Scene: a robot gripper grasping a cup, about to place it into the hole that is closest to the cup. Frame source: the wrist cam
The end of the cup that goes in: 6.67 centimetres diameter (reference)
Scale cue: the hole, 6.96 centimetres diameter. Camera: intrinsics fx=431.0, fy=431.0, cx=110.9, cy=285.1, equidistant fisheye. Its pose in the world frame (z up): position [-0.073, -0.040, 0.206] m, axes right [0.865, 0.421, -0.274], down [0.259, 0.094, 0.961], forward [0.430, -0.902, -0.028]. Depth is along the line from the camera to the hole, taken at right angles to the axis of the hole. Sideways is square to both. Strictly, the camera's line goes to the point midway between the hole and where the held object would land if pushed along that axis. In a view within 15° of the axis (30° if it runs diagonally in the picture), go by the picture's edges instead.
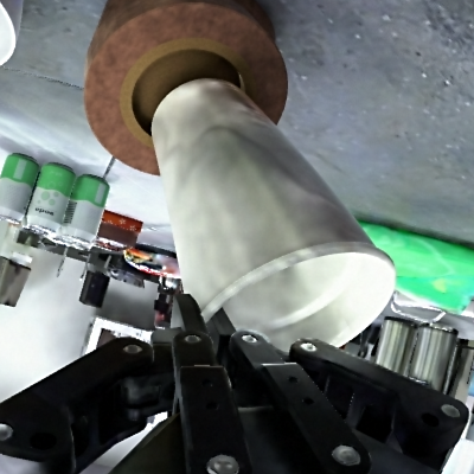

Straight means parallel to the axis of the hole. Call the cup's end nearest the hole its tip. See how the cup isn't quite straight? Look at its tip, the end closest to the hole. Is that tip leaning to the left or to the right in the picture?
Left

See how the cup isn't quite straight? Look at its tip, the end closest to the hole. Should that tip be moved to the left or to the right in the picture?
Right

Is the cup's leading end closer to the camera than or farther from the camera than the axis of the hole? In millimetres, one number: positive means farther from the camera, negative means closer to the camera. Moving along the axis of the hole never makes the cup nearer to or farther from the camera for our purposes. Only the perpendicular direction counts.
16.8

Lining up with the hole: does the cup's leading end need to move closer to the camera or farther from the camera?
Closer

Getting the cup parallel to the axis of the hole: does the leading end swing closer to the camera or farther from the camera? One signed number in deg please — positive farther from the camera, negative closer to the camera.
0

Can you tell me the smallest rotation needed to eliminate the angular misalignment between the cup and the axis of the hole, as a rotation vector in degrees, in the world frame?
[4, -2, 2]

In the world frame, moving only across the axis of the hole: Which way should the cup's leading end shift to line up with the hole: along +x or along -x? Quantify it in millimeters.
15.1 mm -x

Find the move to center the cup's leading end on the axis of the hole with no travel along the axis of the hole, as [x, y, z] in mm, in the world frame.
[-15.1, 6.1, -4.8]
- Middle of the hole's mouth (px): (189, 100)
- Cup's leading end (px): (202, 123)
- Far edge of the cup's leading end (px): (215, 160)
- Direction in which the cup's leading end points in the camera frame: [-0.13, -0.79, 0.61]
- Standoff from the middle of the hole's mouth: 3.4 mm
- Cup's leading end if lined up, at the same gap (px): (190, 103)
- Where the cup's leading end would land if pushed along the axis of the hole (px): (201, 120)
